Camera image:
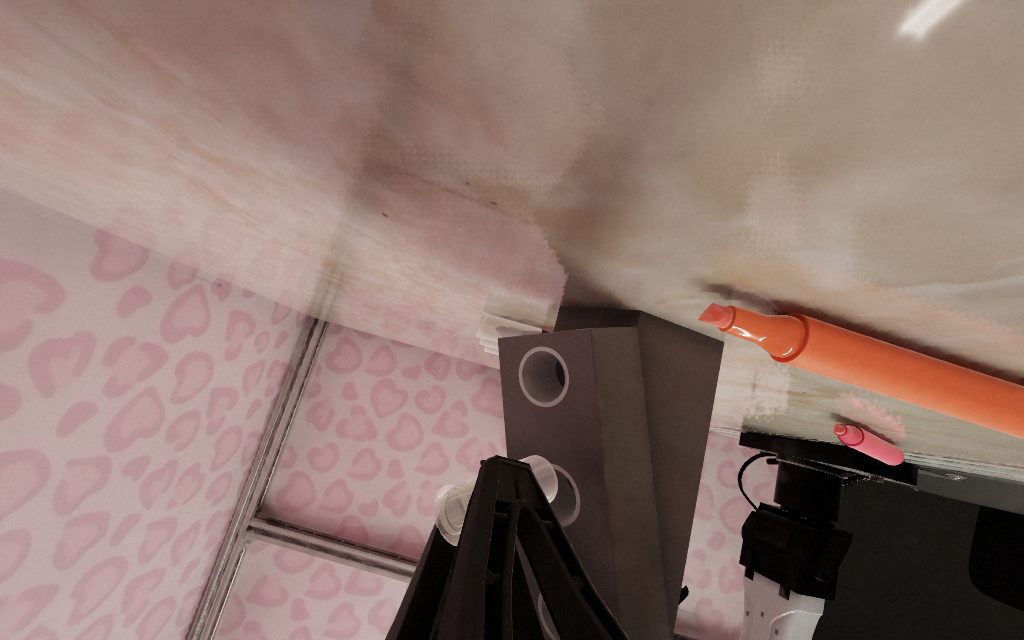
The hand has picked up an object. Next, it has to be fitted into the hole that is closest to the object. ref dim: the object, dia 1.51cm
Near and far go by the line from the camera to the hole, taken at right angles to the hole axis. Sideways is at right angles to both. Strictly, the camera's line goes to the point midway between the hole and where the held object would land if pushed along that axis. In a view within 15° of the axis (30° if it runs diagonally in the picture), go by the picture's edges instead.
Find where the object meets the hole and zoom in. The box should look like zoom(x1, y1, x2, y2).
zoom(380, 320, 610, 550)
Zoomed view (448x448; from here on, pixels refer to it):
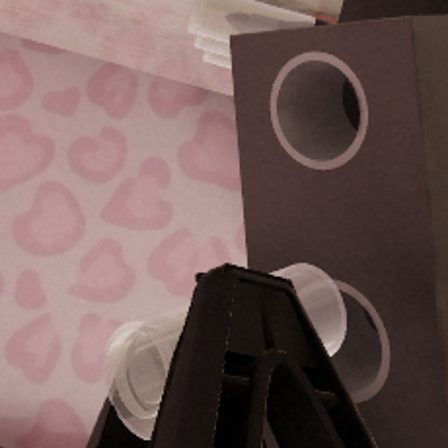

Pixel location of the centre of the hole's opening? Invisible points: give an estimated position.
(336, 340)

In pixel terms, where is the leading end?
(309, 310)

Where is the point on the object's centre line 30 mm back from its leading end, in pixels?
(173, 364)

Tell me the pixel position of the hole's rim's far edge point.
(303, 358)

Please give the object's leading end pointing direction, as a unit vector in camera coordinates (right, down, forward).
[0.67, 0.04, 0.74]

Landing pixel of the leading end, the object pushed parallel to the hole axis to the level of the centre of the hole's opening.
(329, 299)

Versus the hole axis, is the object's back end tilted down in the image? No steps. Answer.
No

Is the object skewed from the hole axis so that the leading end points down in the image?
Yes

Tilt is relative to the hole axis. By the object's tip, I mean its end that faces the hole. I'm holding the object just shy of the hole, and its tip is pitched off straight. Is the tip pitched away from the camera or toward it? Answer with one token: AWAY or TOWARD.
TOWARD

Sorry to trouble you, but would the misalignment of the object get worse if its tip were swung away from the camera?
No
